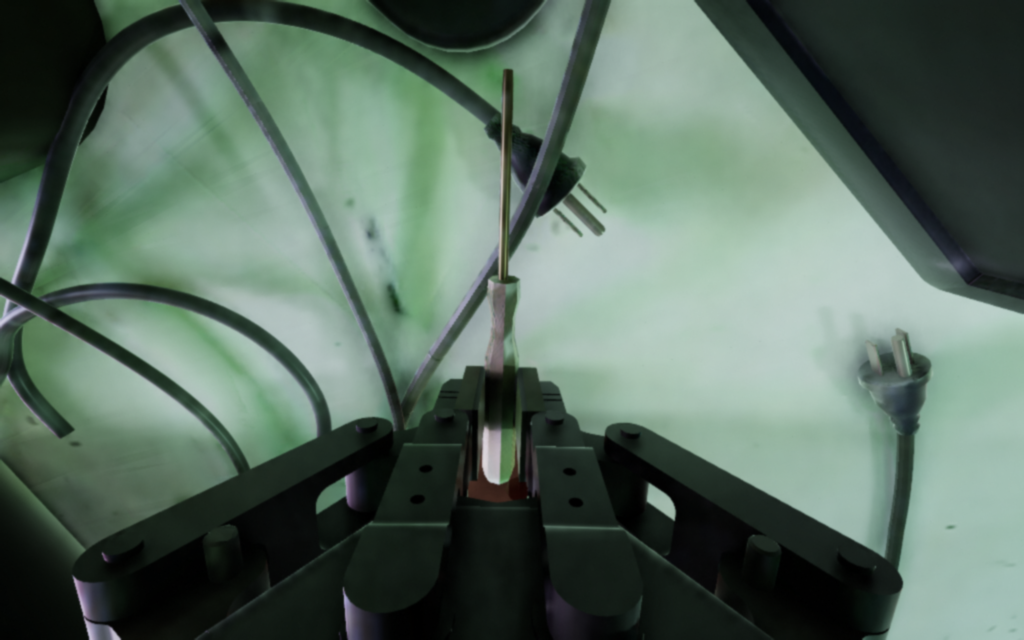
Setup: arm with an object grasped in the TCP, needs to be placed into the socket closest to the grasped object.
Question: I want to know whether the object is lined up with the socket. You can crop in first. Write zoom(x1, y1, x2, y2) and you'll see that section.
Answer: zoom(400, 360, 600, 560)
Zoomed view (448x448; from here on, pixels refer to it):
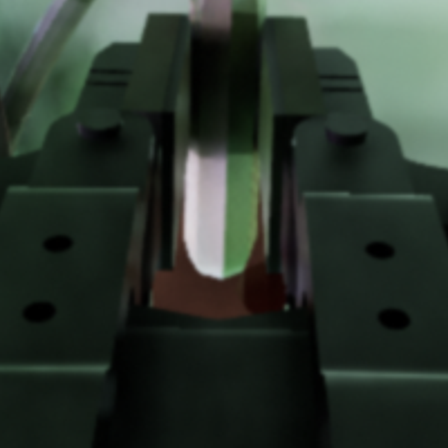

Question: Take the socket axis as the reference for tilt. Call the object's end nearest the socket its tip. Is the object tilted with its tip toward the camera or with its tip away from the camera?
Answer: It's tilted 2° with its tip toward the camera.

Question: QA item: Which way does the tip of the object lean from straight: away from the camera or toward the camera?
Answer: The tip leans 2° toward the camera.

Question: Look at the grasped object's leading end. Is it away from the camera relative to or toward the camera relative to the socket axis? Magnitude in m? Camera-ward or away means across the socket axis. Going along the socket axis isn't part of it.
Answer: 0.0043 m toward
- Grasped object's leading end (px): (220, 256)
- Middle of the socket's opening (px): (272, 288)
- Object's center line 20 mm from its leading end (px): (222, 155)
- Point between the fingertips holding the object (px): (225, 91)
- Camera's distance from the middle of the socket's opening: 19.0 cm
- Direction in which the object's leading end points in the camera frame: [-0.03, 0.93, 0.36]
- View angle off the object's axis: 50 degrees
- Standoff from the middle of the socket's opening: 0.0111 m
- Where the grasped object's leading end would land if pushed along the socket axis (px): (220, 307)
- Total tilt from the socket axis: 2 degrees
